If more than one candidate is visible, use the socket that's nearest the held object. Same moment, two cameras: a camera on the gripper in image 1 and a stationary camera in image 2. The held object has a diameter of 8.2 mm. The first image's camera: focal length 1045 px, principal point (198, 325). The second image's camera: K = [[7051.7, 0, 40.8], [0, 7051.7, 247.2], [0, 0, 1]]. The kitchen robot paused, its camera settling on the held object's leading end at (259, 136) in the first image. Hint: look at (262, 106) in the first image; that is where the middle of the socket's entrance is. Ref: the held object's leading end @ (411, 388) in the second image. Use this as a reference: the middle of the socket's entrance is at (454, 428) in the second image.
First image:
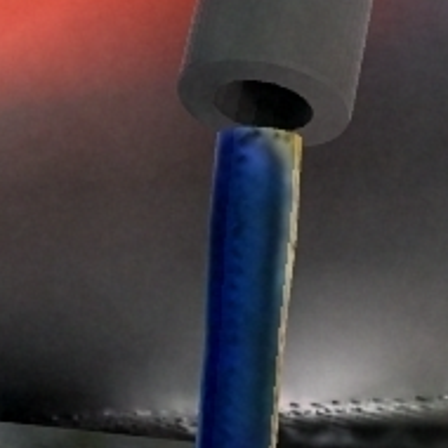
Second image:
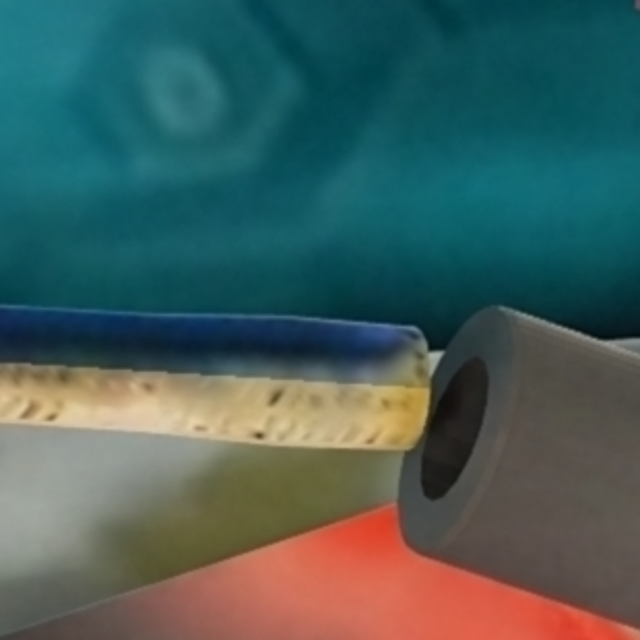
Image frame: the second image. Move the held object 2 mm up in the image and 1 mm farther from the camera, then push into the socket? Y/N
No. That move goes the wrong way. Swing the held object's rear end 15° up in the image, pivoting on its leading end. Move the held object 2 mm down in the image and 1 mm farther from the camera. Then guide it straight in.
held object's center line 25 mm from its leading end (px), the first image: (238, 403)
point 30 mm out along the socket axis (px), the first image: (200, 406)
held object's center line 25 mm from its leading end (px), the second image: (39, 365)
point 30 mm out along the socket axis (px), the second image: (35, 283)
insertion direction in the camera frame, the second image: [0.91, 0.32, 0.27]
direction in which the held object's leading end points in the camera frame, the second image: [0.97, 0.06, 0.25]
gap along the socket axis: 4 mm
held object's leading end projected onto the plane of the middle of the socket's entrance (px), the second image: (468, 408)
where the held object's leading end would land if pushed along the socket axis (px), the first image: (267, 97)
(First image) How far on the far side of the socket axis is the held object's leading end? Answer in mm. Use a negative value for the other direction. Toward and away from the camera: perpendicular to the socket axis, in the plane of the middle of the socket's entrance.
-2
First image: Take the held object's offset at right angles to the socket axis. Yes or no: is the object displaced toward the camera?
Yes
